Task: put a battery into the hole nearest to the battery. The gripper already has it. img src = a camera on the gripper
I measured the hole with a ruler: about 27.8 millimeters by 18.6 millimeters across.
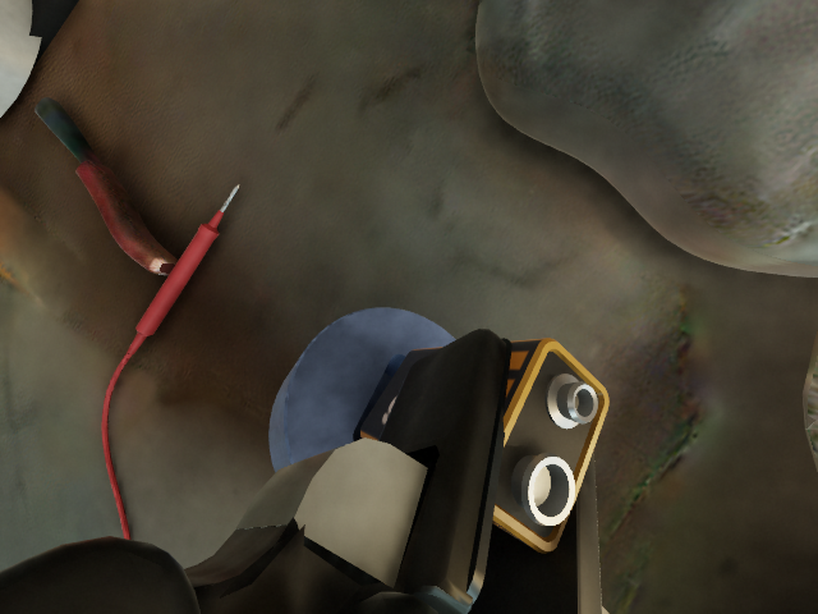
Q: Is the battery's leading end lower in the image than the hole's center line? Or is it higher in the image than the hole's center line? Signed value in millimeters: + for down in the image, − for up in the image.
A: 0
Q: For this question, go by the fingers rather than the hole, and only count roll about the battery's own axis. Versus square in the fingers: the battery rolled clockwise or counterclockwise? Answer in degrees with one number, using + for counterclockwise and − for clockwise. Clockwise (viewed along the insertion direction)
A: 2
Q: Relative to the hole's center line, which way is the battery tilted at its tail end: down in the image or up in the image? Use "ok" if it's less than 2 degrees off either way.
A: Down
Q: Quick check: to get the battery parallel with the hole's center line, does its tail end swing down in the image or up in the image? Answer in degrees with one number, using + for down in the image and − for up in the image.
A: -15
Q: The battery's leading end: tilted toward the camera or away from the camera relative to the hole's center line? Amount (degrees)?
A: 6 degrees away
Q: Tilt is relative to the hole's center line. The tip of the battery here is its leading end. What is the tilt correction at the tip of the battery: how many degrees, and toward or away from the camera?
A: 6° toward the camera
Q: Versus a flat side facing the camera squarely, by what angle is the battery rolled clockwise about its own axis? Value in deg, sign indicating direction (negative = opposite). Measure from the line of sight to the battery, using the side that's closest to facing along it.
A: 21
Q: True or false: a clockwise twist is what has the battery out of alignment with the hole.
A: True
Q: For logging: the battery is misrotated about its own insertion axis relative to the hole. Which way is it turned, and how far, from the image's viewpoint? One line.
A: clockwise 3 degrees
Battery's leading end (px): (410, 406)
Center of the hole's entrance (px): (403, 410)
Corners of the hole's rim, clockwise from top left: (395, 349), (447, 384), (412, 480), (348, 442)
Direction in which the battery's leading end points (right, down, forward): [-0.44, 0.14, 0.89]
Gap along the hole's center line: 5 mm
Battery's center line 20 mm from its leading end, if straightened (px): (453, 388)
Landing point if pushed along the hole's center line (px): (401, 410)
